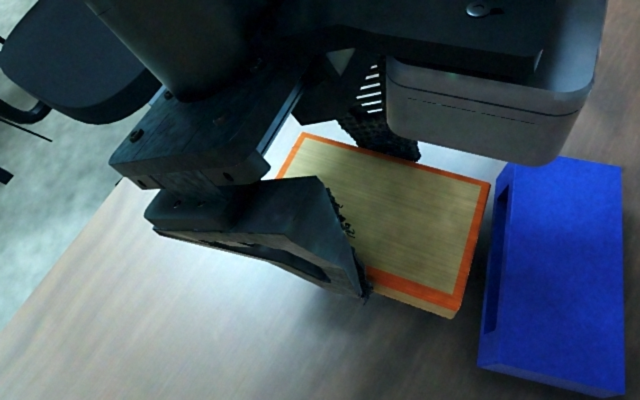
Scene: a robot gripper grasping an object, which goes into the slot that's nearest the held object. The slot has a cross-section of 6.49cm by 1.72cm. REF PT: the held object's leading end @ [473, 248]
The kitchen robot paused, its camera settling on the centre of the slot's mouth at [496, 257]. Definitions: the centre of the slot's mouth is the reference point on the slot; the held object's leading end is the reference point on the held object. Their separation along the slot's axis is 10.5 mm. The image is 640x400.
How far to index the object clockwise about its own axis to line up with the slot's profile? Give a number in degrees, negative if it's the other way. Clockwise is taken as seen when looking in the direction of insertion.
10
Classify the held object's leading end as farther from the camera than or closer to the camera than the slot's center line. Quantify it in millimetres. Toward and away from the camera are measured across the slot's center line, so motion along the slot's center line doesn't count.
Closer, 2 mm
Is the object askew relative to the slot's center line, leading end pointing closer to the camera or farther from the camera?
Closer
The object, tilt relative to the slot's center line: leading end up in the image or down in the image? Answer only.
Down
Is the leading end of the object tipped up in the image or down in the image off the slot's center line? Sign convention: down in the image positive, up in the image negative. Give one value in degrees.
6
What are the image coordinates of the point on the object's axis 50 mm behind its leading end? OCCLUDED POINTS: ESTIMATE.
[364, 214]
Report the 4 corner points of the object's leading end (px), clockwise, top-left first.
[492, 181], [460, 307], [452, 321], [483, 201]
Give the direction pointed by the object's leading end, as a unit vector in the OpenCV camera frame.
[0.92, 0.29, -0.26]
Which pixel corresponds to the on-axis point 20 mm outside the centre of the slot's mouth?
[449, 247]
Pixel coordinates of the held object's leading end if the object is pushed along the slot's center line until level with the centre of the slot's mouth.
[498, 253]
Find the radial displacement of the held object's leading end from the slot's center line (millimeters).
2 mm
